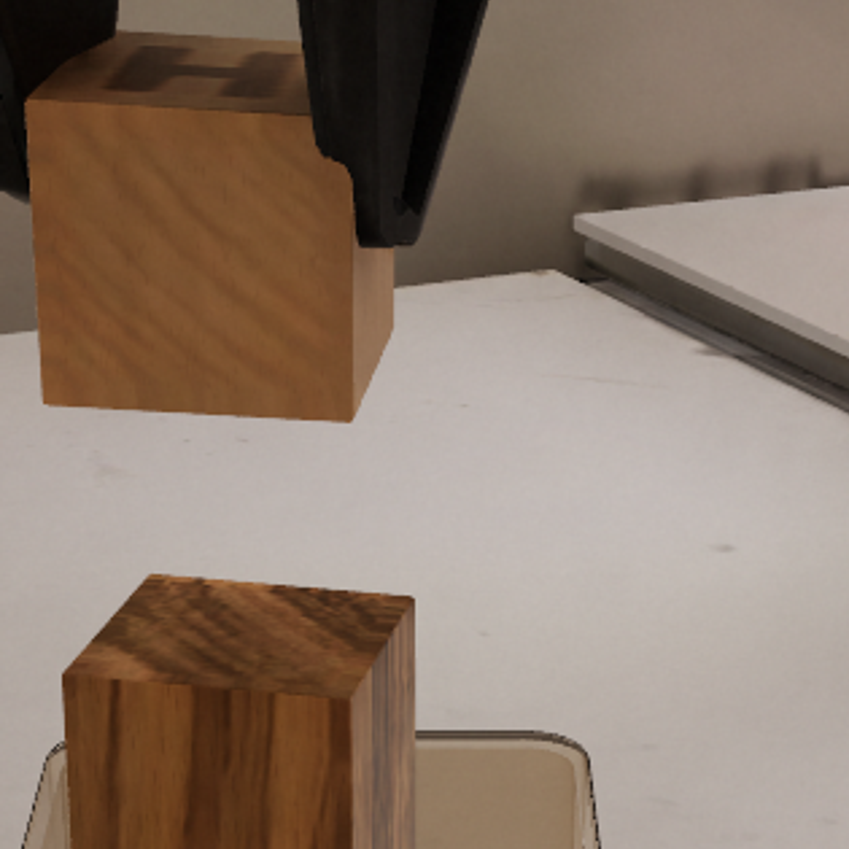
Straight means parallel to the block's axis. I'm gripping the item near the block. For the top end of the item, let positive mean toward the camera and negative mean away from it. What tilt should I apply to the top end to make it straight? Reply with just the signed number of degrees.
-2
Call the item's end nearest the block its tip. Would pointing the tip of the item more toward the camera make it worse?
No
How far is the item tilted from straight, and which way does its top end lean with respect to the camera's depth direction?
2 degrees, top end toward the camera
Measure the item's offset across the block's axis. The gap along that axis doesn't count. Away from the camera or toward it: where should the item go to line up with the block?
Toward it
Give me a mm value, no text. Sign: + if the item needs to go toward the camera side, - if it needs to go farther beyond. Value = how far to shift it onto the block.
1
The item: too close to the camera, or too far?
Too far
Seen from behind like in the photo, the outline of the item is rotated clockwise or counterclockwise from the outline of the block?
counterclockwise
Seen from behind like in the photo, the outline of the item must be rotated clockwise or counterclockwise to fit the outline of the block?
clockwise
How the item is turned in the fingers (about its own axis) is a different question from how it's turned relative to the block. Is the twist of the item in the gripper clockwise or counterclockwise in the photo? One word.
counterclockwise
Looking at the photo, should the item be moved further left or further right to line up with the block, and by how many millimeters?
Further right, 1 mm
